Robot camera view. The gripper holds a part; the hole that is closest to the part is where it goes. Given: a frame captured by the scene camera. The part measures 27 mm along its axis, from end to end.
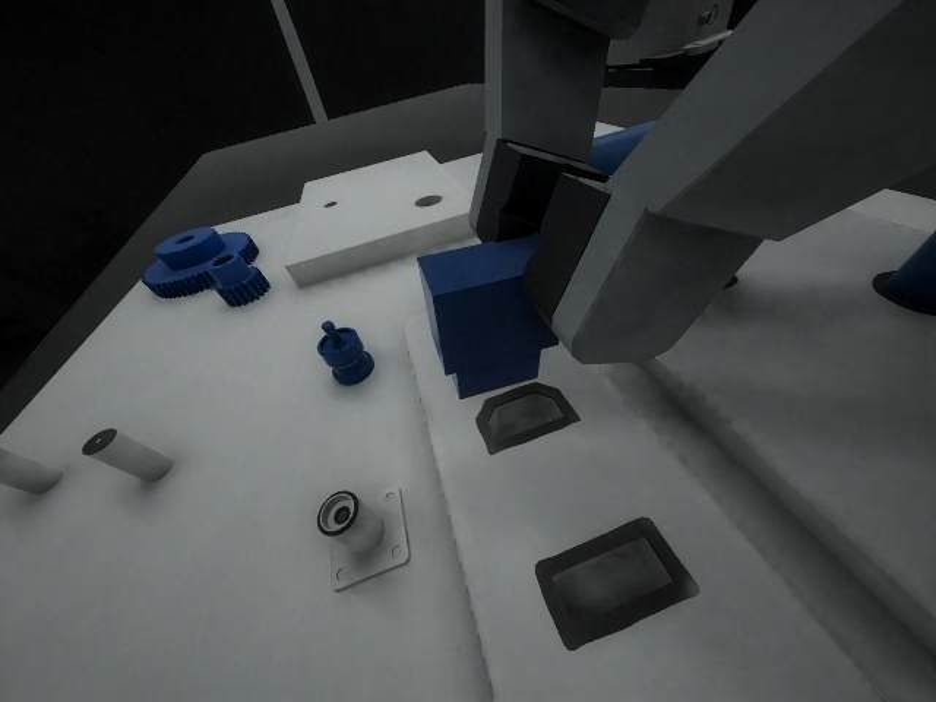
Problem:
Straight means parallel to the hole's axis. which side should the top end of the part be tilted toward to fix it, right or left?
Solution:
left
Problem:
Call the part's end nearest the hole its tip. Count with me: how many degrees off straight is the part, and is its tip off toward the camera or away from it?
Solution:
2 degrees, toward the camera.
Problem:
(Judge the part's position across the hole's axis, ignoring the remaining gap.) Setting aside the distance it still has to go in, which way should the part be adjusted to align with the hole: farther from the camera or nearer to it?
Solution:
Farther
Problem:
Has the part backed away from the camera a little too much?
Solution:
No
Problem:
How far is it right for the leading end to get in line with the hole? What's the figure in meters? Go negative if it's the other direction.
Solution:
+0.0059
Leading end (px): (493, 375)
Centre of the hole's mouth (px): (522, 412)
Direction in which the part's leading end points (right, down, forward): [0.07, 0.72, 0.69]
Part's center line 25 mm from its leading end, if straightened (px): (476, 274)
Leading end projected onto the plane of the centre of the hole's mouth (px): (500, 420)
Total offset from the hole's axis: 0.0061 m
